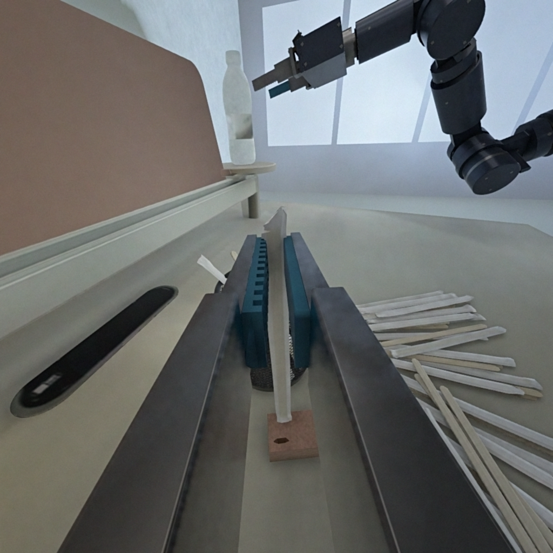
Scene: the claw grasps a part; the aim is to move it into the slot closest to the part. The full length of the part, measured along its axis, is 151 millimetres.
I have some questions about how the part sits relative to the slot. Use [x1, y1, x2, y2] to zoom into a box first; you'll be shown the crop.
[230, 360, 330, 460]
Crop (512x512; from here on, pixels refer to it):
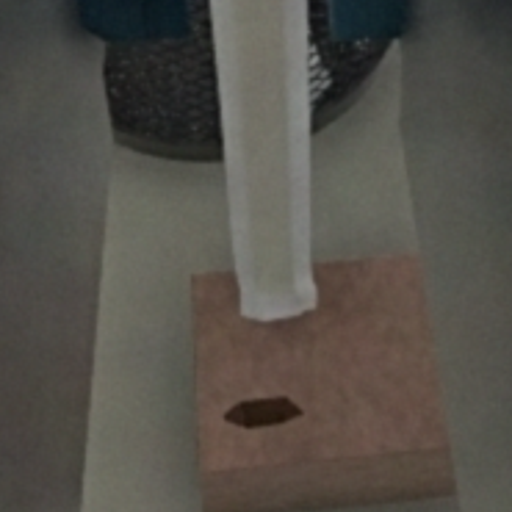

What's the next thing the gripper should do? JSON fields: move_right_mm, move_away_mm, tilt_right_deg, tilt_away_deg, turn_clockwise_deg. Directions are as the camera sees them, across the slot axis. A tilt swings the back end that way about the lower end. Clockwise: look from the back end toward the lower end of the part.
{"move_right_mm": -2.5, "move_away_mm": -5.4, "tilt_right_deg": 1, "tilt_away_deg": 0, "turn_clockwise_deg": 0}

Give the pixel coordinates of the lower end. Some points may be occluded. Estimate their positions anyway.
(278, 310)

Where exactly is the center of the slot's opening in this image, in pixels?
(263, 412)

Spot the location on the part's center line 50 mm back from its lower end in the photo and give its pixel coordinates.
(267, 98)

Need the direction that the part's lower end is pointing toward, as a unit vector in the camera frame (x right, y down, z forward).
[0.04, 0.84, 0.54]

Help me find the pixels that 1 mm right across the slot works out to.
7.0

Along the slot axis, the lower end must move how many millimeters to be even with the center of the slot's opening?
17.4 mm

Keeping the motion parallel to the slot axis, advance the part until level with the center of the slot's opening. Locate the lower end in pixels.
(279, 369)

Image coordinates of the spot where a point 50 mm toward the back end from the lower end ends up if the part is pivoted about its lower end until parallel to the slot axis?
(273, 96)
